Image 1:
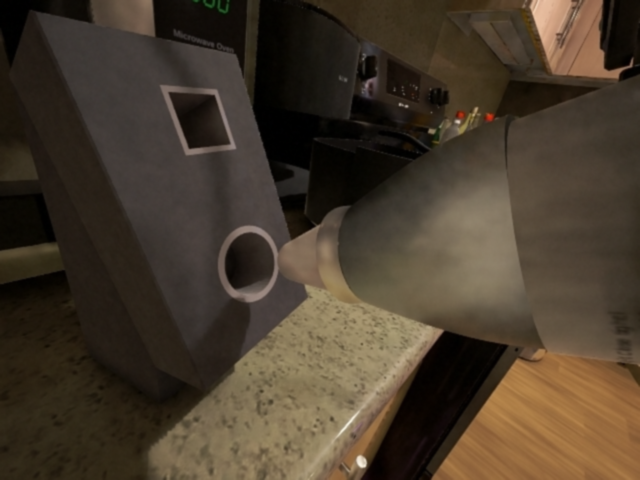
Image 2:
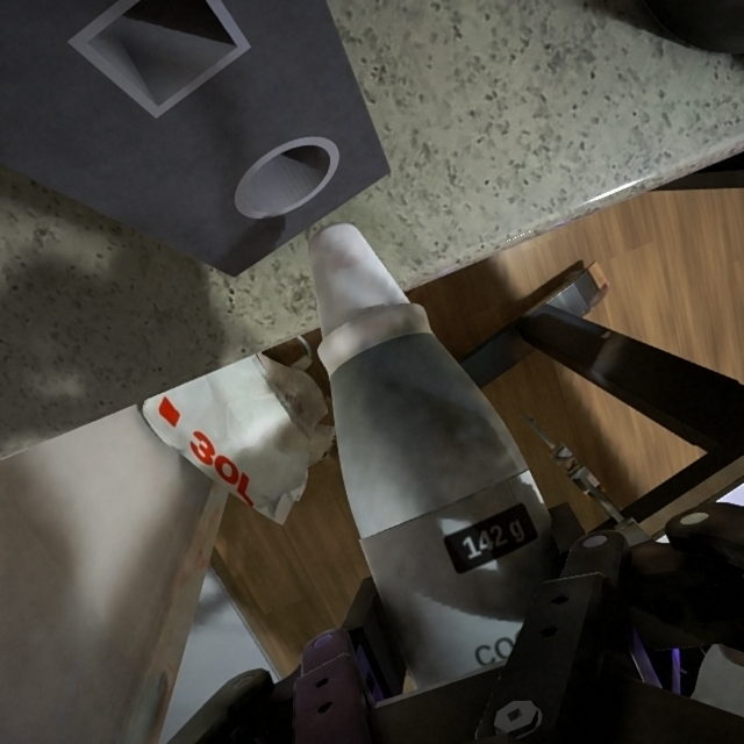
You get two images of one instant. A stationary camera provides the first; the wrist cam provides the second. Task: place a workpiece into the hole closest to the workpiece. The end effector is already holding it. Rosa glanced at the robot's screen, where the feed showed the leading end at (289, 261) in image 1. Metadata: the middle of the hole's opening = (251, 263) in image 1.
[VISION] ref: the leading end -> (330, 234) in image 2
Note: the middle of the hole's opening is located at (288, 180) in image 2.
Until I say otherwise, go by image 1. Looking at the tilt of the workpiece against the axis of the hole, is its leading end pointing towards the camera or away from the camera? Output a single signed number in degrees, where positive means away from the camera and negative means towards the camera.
10
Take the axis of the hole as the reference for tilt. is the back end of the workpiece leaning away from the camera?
no
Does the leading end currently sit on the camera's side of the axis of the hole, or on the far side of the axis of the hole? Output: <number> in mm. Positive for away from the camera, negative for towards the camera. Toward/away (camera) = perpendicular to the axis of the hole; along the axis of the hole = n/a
3
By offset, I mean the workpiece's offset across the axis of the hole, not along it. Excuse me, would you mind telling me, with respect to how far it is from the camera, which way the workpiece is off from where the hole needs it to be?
Too far from the camera
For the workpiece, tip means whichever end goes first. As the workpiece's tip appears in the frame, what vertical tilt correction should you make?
Tip tilted up
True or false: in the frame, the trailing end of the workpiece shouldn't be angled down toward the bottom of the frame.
False
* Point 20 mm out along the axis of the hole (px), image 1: (279, 263)
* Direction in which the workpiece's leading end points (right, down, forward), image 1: [-0.70, 0.13, 0.71]
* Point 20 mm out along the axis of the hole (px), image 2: (316, 228)
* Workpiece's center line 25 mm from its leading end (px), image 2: (357, 298)
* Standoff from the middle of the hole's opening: 24 mm
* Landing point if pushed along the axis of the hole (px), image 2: (295, 176)
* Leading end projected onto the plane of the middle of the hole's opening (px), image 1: (255, 261)
